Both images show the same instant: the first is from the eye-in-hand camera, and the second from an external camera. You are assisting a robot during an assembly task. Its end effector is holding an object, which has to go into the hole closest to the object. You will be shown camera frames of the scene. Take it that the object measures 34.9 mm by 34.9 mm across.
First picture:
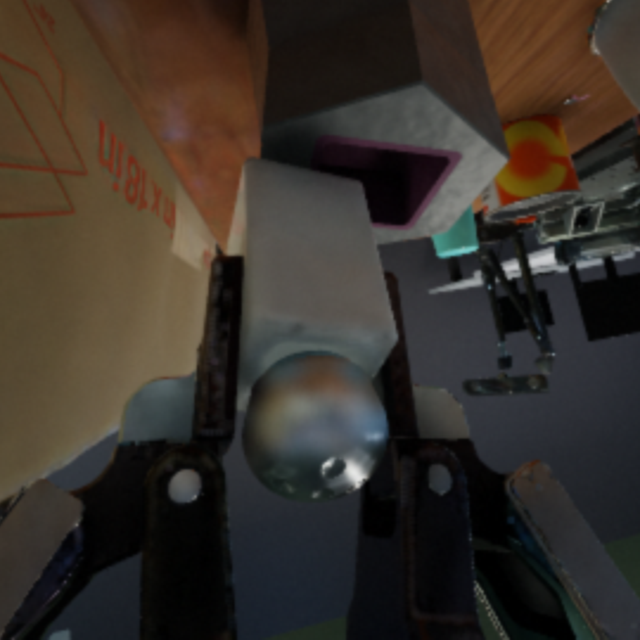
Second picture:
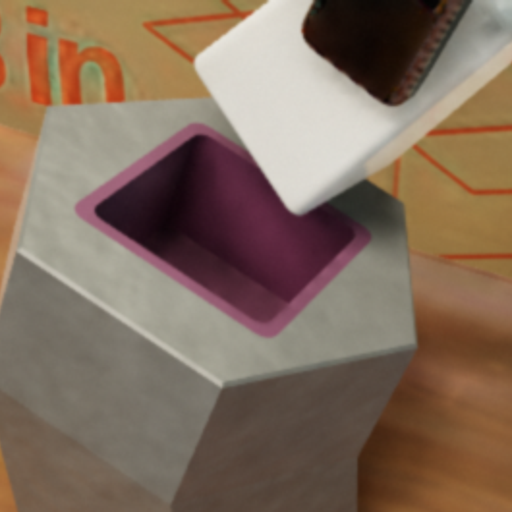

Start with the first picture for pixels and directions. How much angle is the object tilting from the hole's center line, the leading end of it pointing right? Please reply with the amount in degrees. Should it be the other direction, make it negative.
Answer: -7
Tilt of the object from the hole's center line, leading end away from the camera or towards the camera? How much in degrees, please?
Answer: away, 23°
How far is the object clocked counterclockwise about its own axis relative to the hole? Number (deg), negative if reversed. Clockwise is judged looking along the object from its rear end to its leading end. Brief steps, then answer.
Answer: Across its leading end, its midline runs from [234, 207] to [344, 227]
Matched to the hole, that would run from [233, 214] to [346, 221]
So it's rolled about 8° clockwise
Final answer: -8
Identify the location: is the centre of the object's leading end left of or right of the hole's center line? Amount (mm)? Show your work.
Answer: Leading end at [291, 217], hole at [371, 190]
Gap along the axis ≈ 10.5 mm
Pushed straight in, it lands at [292, 190]
Its miss has a component of 79.2 px left
Scale that way ≈ 3.13 px/mm
Offset = 79.2 / 3.13 = 25.3 mm
Final answer: left, 25.3 mm
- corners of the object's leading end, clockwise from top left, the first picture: [245, 153], [364, 180], [328, 268], [225, 252]
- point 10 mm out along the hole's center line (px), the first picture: [373, 216]
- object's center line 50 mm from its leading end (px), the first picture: [306, 347]
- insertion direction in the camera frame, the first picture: [-0.01, -0.89, 0.46]
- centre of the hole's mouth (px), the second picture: [230, 222]
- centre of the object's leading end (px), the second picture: [294, 115]
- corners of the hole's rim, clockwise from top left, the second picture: [88, 211], [201, 130], [359, 233], [264, 327]
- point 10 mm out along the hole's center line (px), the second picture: [247, 182]
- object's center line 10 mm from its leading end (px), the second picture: [326, 90]
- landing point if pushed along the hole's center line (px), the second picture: [277, 157]
